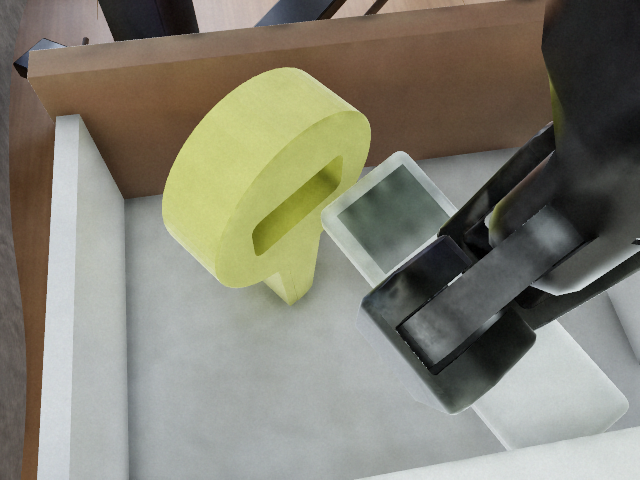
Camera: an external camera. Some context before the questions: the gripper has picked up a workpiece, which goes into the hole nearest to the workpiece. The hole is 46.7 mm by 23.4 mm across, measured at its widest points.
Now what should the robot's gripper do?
Swing the workpiece's tail end 10° up in the image and 6° closer to the camera, pivoting on its leading end. Turn it 14° clockwise, as seen from its tail end. Shift the workpiece 20.2 mm down in the image and 13.8 mm closer to the camera. Then guide it straight in.

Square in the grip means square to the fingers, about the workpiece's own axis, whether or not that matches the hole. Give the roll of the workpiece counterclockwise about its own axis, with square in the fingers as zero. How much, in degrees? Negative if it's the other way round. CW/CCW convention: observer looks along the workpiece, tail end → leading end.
20

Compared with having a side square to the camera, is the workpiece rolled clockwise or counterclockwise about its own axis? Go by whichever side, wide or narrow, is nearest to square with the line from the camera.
Clockwise

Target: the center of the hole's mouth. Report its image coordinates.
(299, 205)

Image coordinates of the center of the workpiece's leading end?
(358, 185)

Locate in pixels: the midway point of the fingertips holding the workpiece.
(442, 308)

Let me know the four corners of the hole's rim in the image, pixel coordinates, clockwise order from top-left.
(250, 229), (343, 150), (340, 185), (256, 259)

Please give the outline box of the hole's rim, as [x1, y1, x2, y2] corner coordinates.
[250, 150, 343, 259]

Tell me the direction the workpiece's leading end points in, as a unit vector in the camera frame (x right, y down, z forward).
[-0.62, -0.76, 0.19]

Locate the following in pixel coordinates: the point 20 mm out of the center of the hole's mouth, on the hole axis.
(338, 238)

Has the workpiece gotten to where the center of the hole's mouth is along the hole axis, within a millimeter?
No

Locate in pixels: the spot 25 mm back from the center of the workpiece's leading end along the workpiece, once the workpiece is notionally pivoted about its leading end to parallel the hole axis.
(408, 224)

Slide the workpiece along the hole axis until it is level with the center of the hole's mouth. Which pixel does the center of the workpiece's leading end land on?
(343, 172)
